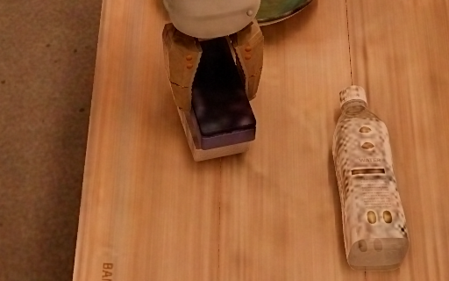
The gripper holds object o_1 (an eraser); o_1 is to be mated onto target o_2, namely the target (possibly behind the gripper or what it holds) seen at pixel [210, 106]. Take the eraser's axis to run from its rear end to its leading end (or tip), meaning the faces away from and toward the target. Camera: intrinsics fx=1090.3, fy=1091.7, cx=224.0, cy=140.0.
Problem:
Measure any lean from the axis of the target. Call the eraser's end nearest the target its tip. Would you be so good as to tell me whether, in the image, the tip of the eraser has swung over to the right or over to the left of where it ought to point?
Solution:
It has swung 3.4° over to the right.
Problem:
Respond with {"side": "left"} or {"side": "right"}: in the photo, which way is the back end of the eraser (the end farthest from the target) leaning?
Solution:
{"side": "left"}
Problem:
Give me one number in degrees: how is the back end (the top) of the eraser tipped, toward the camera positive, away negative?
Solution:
-3.0°
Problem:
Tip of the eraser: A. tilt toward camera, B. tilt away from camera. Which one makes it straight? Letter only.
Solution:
B
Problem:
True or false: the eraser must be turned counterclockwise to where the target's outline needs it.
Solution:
True
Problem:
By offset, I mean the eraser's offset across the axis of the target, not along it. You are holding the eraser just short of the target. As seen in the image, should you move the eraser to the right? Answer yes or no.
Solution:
No
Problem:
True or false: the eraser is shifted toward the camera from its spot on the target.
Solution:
True
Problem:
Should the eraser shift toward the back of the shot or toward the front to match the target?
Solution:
Toward the back
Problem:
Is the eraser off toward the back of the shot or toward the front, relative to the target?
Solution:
Toward the front
